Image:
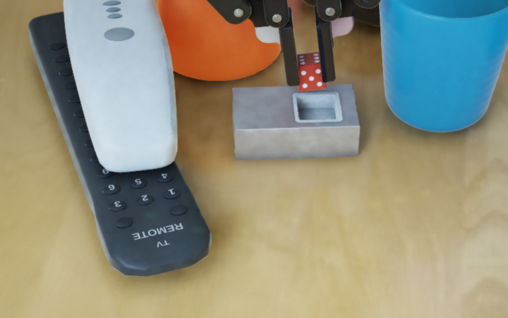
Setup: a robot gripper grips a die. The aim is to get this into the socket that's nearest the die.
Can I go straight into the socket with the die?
No. Swing the die's top 7 deg right and 9 deg toward the camera, pivoting on its leading end. Shift the die 3.5 mm right and 6.4 mm toward the camera. Then push it straight in.
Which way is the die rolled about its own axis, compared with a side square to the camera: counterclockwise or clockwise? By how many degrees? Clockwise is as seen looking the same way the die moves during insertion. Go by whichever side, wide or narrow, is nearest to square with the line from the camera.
1 deg counterclockwise
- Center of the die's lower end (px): (311,84)
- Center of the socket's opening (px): (317,107)
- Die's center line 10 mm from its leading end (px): (310,67)
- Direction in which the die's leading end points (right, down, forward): [0.12, 0.84, 0.52]
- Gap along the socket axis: 10.1 mm
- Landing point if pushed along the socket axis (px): (311,99)
